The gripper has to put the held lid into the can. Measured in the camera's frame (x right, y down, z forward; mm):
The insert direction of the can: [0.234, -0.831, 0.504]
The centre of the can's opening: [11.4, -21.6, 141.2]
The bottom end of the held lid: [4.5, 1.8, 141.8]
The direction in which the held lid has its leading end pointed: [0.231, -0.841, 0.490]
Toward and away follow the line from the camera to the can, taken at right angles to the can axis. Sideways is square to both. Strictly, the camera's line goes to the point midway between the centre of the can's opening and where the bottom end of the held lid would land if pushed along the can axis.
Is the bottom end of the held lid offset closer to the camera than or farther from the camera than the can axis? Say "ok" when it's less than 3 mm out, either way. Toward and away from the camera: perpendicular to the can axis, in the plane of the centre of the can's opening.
farther

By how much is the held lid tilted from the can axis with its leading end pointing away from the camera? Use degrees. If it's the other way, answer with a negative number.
-1

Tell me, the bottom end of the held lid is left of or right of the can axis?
left

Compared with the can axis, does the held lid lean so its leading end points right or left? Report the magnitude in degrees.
0°
